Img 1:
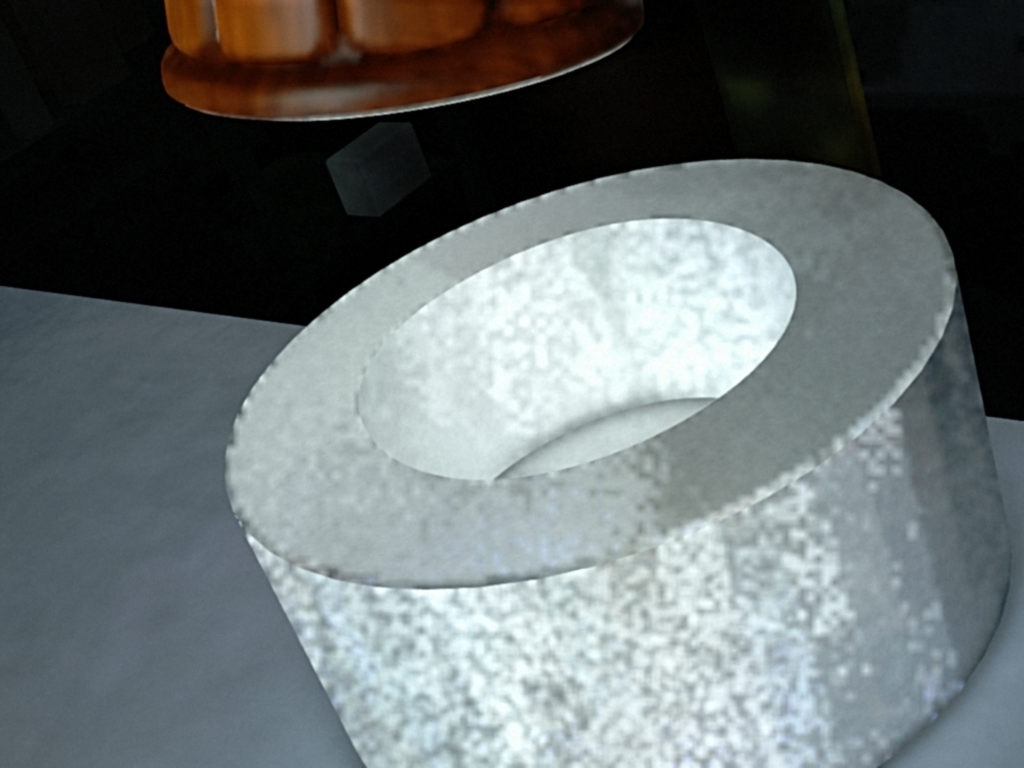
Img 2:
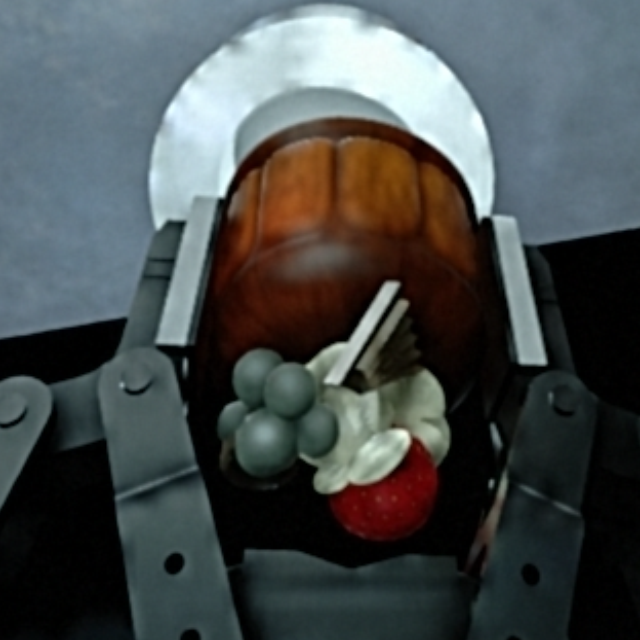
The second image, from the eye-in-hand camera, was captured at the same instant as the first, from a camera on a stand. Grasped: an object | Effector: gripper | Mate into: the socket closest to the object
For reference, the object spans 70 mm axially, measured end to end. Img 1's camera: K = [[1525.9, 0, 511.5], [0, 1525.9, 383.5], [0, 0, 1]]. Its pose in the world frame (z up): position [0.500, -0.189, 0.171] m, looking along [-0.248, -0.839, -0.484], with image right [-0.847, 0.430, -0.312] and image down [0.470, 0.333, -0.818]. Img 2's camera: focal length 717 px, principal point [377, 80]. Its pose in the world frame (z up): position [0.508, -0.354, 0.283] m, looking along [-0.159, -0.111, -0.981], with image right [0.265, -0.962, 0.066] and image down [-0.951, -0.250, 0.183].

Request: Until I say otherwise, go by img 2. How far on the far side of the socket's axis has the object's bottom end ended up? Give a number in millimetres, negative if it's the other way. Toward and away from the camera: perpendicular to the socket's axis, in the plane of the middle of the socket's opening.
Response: -5.5

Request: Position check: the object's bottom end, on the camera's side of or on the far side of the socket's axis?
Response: Camera's side

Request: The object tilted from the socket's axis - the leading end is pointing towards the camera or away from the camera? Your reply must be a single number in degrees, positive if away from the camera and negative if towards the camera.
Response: -12.0

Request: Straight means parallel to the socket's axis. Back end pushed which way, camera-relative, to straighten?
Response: Toward the camera.
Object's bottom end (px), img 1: [406, 55]
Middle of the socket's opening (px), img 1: [571, 335]
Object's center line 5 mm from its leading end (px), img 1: [400, 17]
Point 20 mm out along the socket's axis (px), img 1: [528, 213]
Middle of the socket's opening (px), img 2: [324, 189]
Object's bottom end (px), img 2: [348, 228]
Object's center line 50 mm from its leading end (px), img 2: [342, 384]
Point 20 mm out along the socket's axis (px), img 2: [323, 212]
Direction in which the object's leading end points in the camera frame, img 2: [-0.01, -0.38, 0.92]
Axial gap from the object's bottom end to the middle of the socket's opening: 45.9 mm
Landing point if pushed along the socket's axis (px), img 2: [344, 171]
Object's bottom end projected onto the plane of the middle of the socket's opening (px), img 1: [515, 347]

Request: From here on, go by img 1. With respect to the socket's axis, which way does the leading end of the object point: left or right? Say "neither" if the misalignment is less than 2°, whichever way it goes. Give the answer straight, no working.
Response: Left

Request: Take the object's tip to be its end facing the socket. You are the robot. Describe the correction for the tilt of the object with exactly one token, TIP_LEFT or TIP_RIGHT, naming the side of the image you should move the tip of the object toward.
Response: TIP_RIGHT
